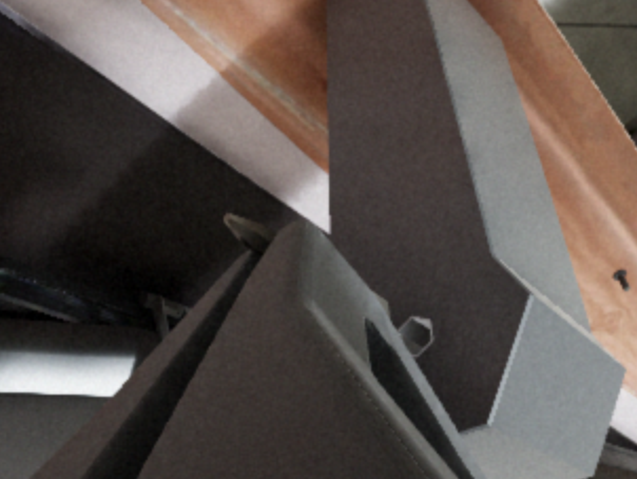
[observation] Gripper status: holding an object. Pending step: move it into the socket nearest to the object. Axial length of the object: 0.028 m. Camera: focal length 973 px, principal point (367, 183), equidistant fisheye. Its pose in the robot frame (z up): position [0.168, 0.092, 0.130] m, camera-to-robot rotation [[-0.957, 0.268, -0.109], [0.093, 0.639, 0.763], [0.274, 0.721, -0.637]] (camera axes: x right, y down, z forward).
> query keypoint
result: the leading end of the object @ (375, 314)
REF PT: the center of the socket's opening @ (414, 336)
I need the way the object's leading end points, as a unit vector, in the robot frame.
[-0.48, 0.88, 0.02]
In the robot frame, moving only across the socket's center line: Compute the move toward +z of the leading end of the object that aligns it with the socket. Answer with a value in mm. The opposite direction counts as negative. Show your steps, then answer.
Move toward the bottom of the picture ≈ -0.1 mm, along [0.73, 0.41, 0.55]
Move further from the camera ≈ -2.5 mm, along [0.47, 0.27, -0.84]
z: -0.1 × 0.55 + -2.5 × -0.84 = 2.0 mm
Answer: 2.0
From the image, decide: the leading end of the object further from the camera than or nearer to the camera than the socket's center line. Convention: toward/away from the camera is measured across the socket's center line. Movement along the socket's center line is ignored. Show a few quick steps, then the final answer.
Leading end at (375, 314), socket at (414, 336)
Gap along the axis ≈ 5.7 mm
Pushed straight in, it lands at (400, 329)
Its miss has a component of 15.8 px further from the camera
Scale that way ≈ 6.35 px/mm
Offset = 15.8 / 6.35 = 2.5 mm
Answer: further
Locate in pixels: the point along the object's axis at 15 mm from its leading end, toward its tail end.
(302, 267)
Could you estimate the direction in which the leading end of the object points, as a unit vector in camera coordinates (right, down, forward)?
[0.54, 0.45, 0.71]
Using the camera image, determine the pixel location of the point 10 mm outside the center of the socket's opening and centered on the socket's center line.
(370, 310)
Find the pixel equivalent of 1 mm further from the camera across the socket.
6.4
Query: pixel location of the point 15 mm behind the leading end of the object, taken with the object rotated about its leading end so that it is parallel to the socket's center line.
(300, 270)
